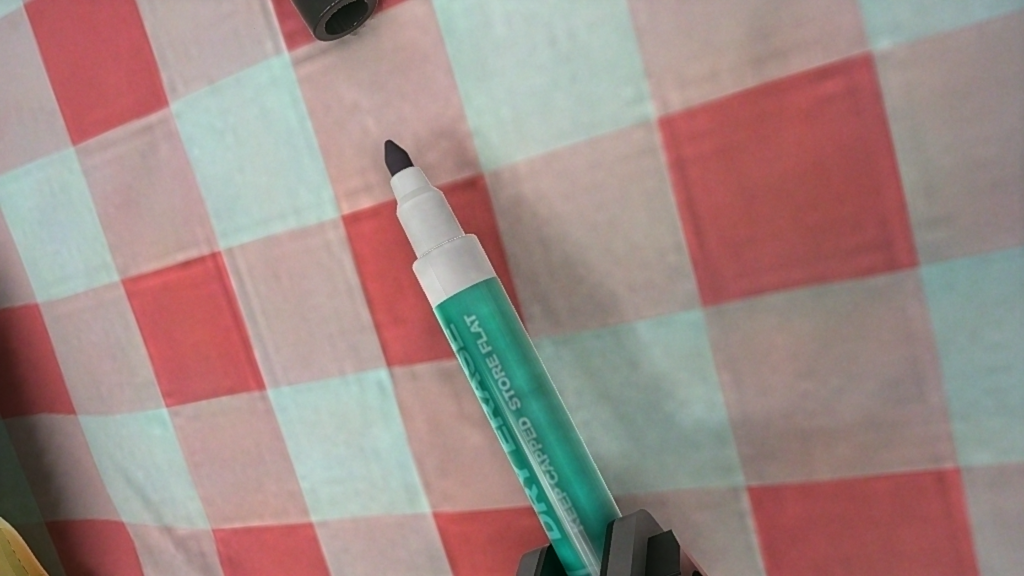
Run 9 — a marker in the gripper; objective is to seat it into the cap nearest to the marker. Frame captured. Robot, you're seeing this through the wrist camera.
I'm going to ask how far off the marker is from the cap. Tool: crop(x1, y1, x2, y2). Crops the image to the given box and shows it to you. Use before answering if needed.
crop(170, 0, 570, 400)
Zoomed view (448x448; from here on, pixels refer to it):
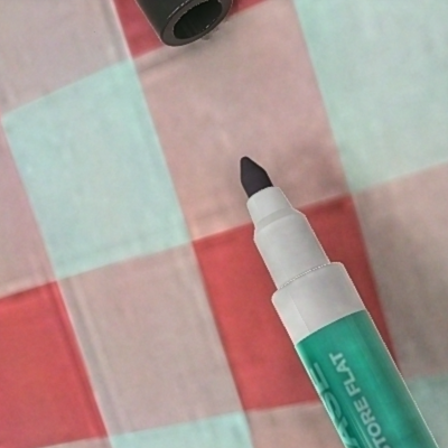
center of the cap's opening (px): x=197, y=19
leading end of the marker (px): x=243, y=157
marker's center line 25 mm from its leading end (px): x=303, y=274
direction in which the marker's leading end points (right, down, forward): [-0.46, -0.88, 0.10]
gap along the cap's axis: 29 mm
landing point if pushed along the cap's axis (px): x=157, y=31
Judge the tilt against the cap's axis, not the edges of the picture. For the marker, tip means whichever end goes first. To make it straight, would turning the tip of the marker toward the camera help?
Yes
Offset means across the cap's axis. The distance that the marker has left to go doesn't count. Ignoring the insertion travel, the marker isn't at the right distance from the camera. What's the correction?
Move it farther from the camera.
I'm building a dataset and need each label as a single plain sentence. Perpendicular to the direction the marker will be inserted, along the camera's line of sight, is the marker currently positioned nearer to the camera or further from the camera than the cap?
It is positioned nearer to the camera.
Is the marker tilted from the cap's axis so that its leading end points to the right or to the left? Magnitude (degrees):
7° right
